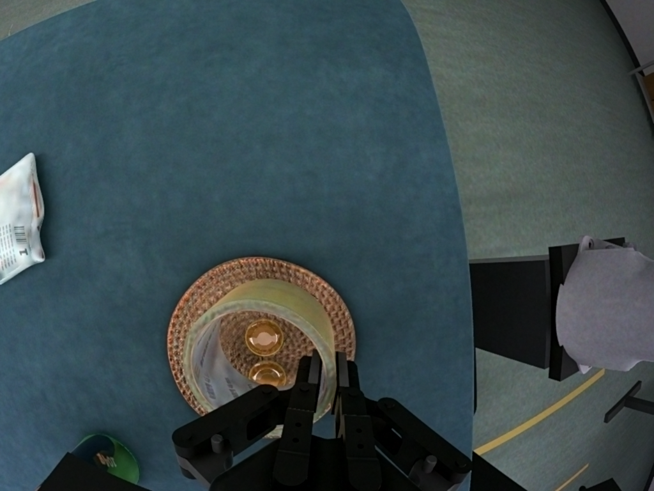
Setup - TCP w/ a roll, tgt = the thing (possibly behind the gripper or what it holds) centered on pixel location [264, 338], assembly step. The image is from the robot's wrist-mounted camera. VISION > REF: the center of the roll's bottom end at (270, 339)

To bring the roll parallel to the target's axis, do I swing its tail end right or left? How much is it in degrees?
right, 11°
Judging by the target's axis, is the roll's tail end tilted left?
yes
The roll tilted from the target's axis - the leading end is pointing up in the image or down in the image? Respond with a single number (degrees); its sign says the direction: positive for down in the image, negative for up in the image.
-10
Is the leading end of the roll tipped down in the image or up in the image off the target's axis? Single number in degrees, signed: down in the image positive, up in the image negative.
-10
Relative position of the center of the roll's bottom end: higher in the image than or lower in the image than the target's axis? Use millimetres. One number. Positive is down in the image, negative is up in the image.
-3.9
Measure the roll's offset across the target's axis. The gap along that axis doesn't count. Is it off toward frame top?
Yes
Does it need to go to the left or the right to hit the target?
left
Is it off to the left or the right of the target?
right
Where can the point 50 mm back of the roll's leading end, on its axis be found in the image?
(256, 373)
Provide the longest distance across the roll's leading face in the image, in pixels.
124 px
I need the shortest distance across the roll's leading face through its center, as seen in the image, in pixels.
111 px
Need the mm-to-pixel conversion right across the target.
1.3
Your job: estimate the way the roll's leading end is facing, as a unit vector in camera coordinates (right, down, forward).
[0.00, -0.10, 0.99]
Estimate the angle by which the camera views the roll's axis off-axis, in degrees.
25°
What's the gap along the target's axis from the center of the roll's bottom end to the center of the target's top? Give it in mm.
Hard to tell from nearly end-on: about 2 to 28 mm. A look from the side would settle it.
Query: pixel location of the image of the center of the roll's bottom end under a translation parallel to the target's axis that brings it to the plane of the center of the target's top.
(270, 333)
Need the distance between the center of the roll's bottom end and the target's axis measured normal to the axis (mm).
6.0 mm
